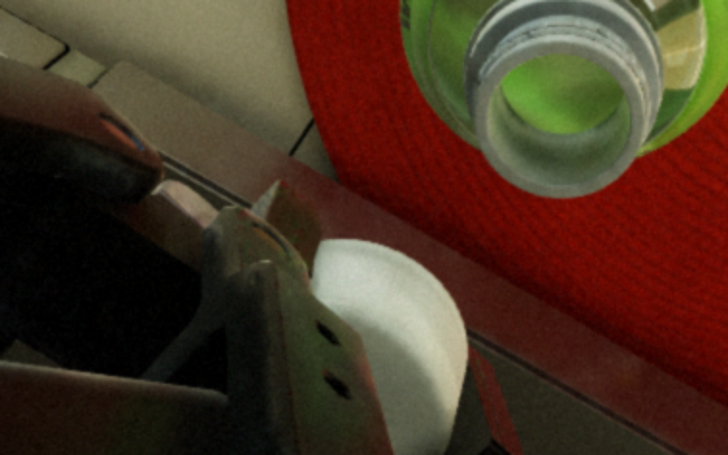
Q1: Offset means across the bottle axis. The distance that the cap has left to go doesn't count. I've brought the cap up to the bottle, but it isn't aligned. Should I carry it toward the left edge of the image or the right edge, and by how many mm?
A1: The right edge, 20 mm
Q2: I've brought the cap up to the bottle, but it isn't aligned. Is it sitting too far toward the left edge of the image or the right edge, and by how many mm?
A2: The left edge, 20 mm
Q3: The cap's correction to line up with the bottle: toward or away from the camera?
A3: Toward
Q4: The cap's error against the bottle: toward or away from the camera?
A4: Away
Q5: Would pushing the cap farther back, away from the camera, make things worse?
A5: Yes
